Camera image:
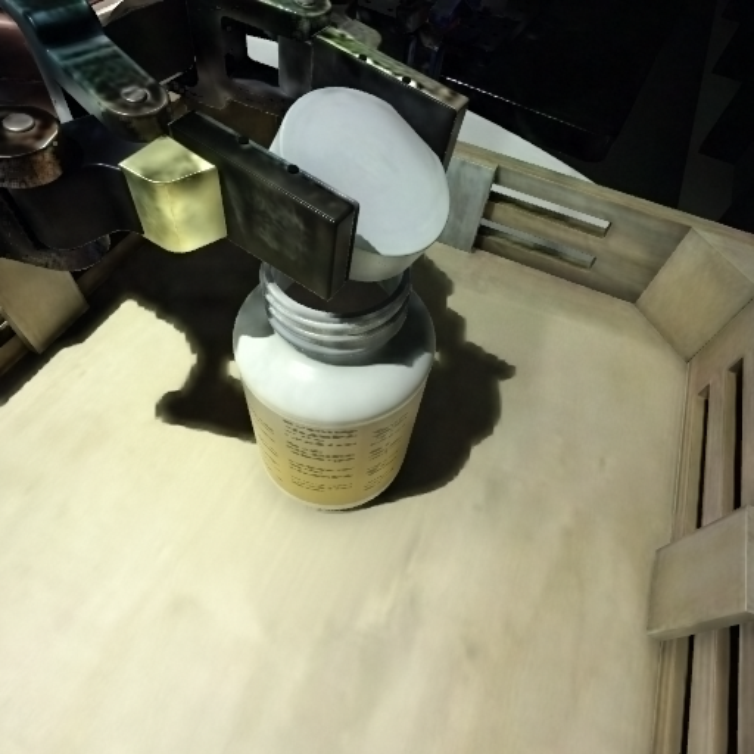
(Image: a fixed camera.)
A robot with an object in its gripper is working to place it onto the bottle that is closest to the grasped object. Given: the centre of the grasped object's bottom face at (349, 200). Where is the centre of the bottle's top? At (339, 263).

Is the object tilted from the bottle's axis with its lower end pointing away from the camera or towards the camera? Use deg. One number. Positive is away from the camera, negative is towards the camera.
16

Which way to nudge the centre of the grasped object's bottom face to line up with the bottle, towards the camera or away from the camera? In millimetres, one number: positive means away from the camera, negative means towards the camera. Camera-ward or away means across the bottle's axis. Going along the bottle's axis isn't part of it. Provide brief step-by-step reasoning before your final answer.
Lower end at (349, 200), bottle at (339, 263)
Gap along the axis ≈ 11.2 mm
Pushed straight on, it lands at (347, 239)
Its miss has a component of 24.4 px away from the camera
Scale that way ≈ 2.88 px/mm
Offset = 24.4 / 2.88 = 8.5 mm
Final answer: -8.5

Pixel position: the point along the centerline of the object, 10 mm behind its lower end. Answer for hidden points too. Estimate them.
(369, 174)

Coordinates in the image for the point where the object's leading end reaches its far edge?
(360, 133)

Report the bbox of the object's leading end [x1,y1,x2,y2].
[262, 123, 423, 281]

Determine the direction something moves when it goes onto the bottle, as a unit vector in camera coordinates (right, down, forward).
[-0.08, 0.56, 0.83]

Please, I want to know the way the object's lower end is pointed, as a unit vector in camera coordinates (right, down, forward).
[-0.46, 0.26, 0.85]

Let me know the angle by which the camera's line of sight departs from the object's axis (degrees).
43°

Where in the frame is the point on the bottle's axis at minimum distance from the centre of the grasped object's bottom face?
(340, 224)

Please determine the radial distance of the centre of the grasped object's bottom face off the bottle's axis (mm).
8.7 mm
